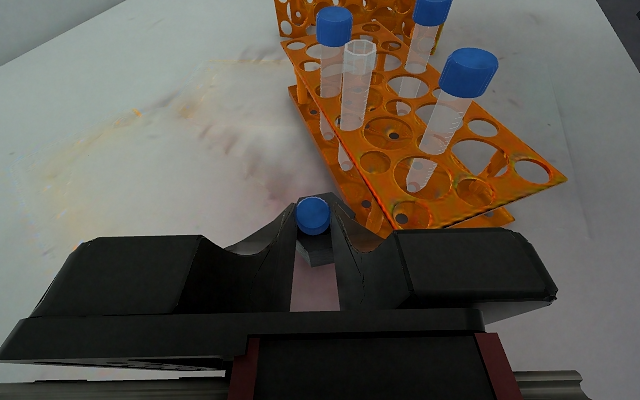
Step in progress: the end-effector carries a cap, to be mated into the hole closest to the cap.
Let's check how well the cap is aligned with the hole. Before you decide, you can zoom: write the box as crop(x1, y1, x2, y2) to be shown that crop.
crop(260, 180, 360, 280)
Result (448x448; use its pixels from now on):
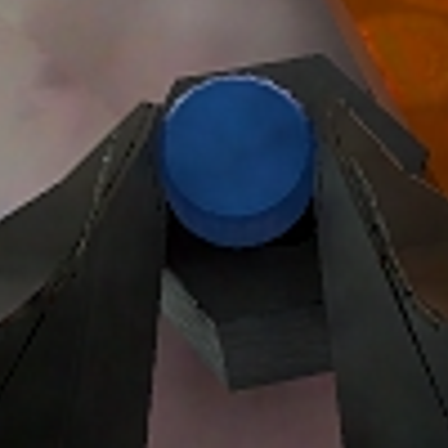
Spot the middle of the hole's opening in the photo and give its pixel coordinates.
x=272, y=177
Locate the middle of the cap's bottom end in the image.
x=239, y=172
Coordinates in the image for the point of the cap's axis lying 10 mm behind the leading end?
x=236, y=151
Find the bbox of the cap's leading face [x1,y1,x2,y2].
[163, 100, 315, 246]
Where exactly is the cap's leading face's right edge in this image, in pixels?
x=314, y=163
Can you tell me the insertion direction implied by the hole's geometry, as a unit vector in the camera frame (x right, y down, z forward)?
[0.04, 0.55, 0.84]
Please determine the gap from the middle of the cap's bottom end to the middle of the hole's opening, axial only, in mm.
2.5 mm
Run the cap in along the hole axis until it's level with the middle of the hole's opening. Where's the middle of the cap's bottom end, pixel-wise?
x=240, y=180
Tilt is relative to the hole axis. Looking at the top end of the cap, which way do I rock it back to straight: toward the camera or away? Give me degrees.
Away from the camera, 13°
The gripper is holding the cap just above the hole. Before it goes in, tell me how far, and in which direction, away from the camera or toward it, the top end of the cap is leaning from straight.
13 degrees, toward the camera
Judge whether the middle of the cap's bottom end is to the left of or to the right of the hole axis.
Left
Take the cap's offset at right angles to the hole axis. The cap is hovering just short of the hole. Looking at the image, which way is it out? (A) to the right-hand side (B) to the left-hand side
B
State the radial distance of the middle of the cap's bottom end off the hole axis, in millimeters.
4.6 mm
